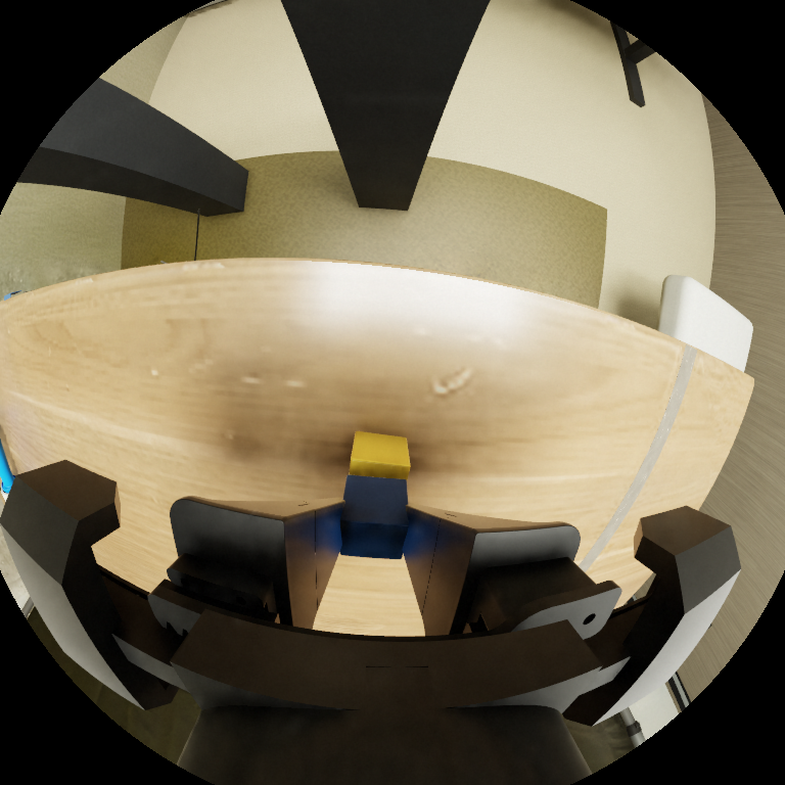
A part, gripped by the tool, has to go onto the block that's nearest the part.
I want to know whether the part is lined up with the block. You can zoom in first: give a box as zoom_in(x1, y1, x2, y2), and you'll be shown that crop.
zoom_in(280, 440, 410, 570)
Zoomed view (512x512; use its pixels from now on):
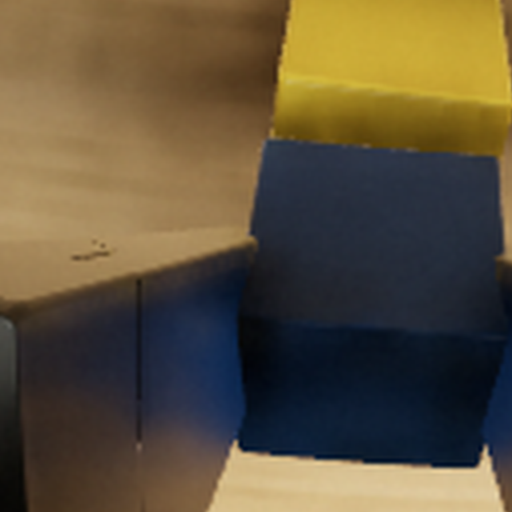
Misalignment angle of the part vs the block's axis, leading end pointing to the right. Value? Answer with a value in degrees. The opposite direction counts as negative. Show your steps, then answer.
Leading end at x=374, y=221
20 mm back along its center line: x=367, y=357
If it were straight, that would be at x=370, y=347
The difference has a component of 2.4 px to the left
At about 9.99 px/mm, that's 2.4 / 9.99 = 0.2 mm
Its back end leans asin(0.2 / 20) = 1° that way, so its leading end points to the right
Answer: 1
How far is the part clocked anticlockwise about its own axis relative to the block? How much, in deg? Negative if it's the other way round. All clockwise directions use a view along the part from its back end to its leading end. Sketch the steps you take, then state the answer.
Across its leading end, its midline runs from x=261, y=211 to x=486, y=229
Matched to the block, that would run from x=262, y=206 to x=485, y=233
So it's rolled about 3° anticlockwise
Answer: 3
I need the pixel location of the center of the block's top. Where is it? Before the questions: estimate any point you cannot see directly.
x=381, y=182
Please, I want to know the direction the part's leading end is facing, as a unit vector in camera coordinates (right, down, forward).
[-0.01, -0.43, 0.90]
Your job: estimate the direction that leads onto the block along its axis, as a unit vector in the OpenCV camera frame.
[-0.03, -0.36, 0.93]
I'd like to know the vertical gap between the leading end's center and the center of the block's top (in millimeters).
7.6 mm
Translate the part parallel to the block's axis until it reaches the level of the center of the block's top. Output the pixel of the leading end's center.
x=375, y=180
